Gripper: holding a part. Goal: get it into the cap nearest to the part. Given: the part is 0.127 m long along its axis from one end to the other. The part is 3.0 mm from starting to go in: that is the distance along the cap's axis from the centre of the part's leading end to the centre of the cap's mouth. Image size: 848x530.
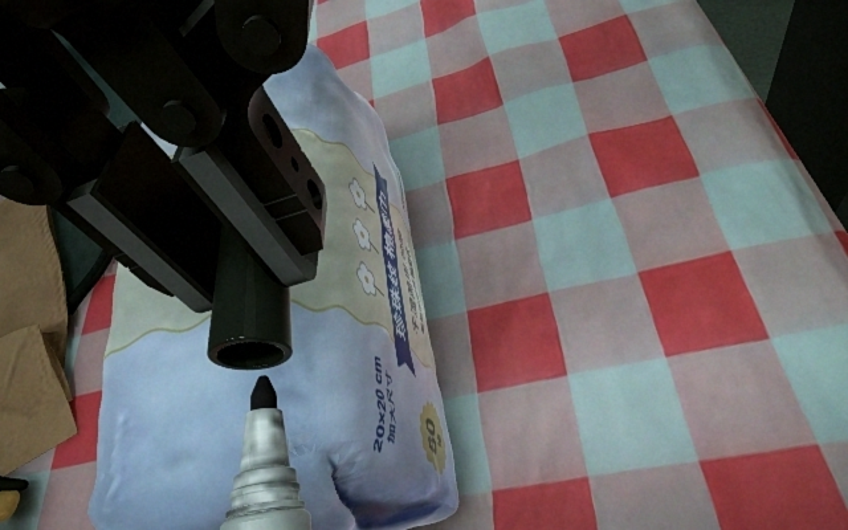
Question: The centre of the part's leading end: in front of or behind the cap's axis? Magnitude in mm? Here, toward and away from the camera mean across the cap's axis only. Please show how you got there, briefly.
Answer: Leading end at (263, 376), cap at (250, 355)
Gap along the axis ≈ 3.0 mm
Pushed straight in, it lands at (263, 362)
Its miss has a component of 7.5 px away from the viewer
Scale that way ≈ 1.91 px/mm
Offset = 7.5 / 1.91 = 3.9 mm
Answer: behind, 3.9 mm
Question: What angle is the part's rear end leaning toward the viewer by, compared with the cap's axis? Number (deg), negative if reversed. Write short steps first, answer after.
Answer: If it were straight, the part would be seen about 69° from end-on
It's seen about 71° from end-on
Its rear end leans 71 - 69 = 2° away from the viewer, so its leading end points toward the viewer
Answer: -2
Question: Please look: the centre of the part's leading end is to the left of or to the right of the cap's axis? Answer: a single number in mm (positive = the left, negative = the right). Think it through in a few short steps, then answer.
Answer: Leading end at (263, 376), cap at (250, 355)
Gap along the axis ≈ 3.0 mm
Pushed straight in, it lands at (263, 362)
Its miss has a component of 12.8 px to the right
Scale that way ≈ 5.14 px/mm
Offset = 12.8 / 5.14 = 2.5 mm
Answer: -2.5
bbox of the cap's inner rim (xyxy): [216, 342, 283, 367]
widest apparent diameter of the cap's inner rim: 67 px
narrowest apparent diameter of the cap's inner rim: 25 px
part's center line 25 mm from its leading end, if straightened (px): (261, 508)
